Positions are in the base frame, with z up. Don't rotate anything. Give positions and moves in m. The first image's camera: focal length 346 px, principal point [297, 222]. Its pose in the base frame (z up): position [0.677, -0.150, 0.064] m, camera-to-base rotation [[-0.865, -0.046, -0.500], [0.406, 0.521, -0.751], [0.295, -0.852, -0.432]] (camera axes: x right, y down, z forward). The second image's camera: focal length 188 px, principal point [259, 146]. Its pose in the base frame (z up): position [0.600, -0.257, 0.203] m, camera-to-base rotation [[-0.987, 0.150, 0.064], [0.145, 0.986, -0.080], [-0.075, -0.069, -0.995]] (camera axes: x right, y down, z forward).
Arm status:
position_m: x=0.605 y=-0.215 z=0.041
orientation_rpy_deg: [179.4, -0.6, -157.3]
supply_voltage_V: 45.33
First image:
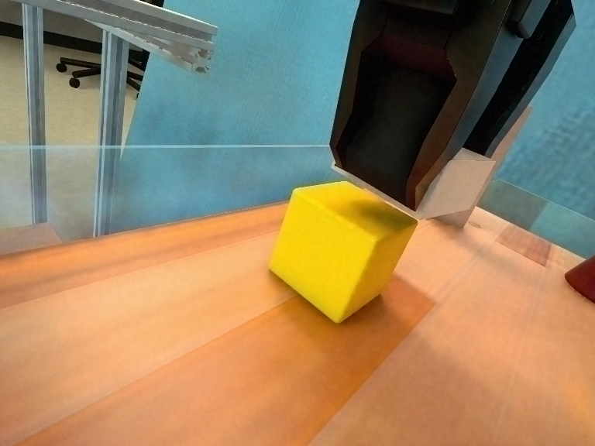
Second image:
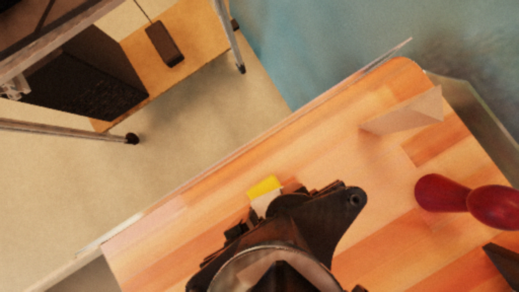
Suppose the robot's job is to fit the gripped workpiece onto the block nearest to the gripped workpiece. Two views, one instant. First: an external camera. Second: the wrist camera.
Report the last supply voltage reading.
45.33 V
